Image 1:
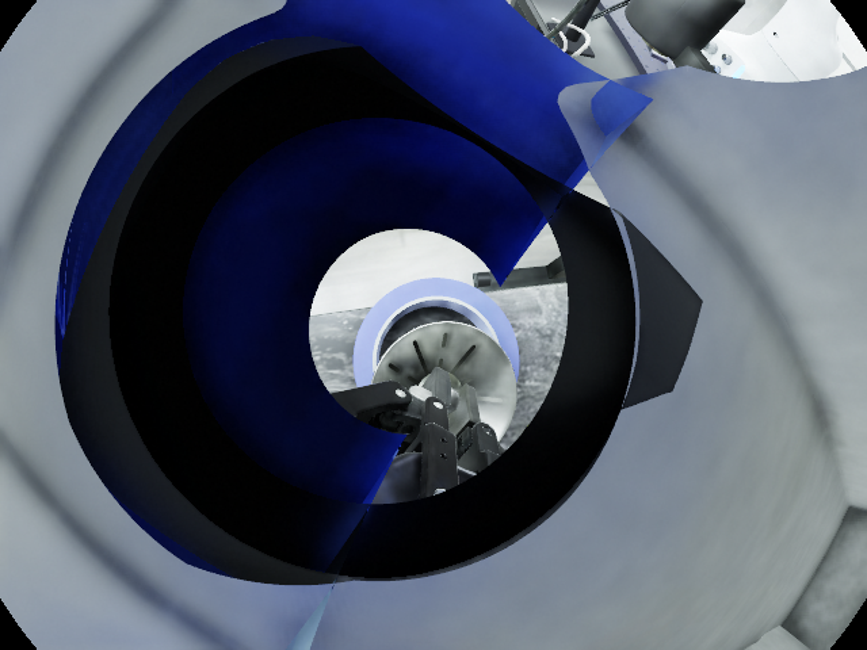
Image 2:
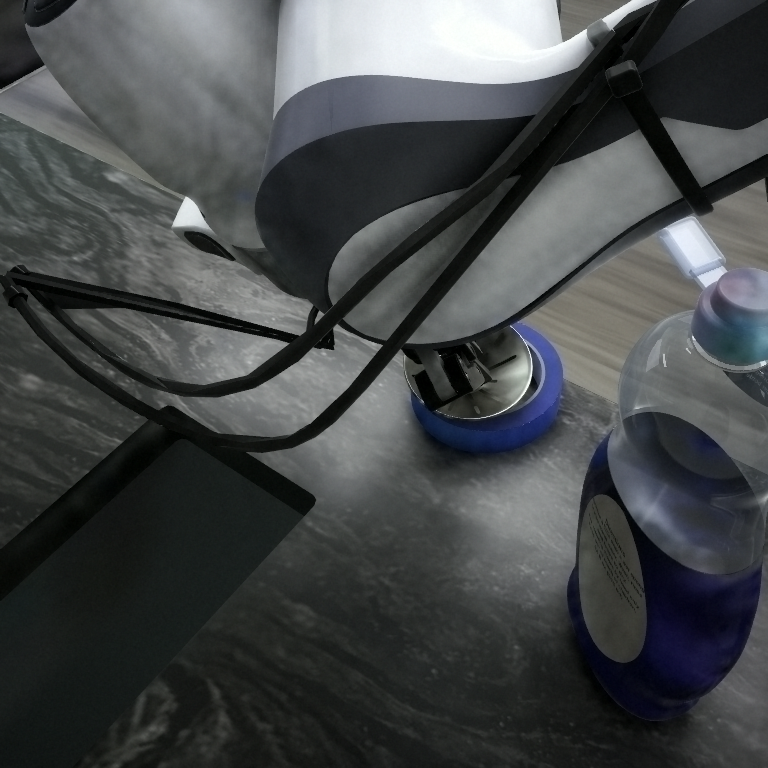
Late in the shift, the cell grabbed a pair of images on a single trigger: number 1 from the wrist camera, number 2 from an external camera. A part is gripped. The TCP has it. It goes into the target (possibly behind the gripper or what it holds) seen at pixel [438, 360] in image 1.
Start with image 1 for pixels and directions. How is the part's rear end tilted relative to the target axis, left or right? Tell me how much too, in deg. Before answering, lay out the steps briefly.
Leading end at (439, 394)
10 mm back along its center line: (444, 397)
If it were straight, that would be at (441, 395)
The difference has a component of 2.7 px right
At about 1.77 px/mm, that's 2.7 / 1.77 = 1.5 mm
Its rear end leans asin(1.5 / 10) = 9° that way, so its leading end points left
Answer: 9° right

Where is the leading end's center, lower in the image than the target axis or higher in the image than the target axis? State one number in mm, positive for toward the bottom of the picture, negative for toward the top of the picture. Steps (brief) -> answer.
Leading end at (439, 394), target at (438, 360)
Gap along the axis ≈ 9.5 mm
Pushed straight in, it lands at (437, 392)
Its miss has a component of 32.0 px toward the bottom of the picture
Scale that way ≈ 1.62 px/mm
Offset = 32.0 / 1.62 = 19.8 mm
Answer: 19.8

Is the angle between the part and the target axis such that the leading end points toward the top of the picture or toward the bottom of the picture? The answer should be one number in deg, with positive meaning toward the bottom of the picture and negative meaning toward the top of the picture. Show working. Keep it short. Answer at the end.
Leading end at (439, 394)
10 mm back along its center line: (444, 397)
If it were straight, that would be at (441, 395)
The difference has a component of 1.5 px toward the bottom of the picture
At about 1.77 px/mm, that's 1.5 / 1.77 = 0.8 mm
Its rear end leans asin(0.8 / 10) = 5° that way, so its leading end points toward the top of the picture
Answer: -5
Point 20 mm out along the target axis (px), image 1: (441, 360)
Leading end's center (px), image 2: (466, 376)
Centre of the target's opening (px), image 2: (485, 370)
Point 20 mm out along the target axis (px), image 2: (486, 350)
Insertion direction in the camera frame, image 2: [0.07, 0.65, 0.75]
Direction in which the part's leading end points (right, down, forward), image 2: [0.02, 0.52, 0.86]
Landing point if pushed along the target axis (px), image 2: (466, 386)

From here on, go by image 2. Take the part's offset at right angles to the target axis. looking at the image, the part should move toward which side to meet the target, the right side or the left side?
the right side

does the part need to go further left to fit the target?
no
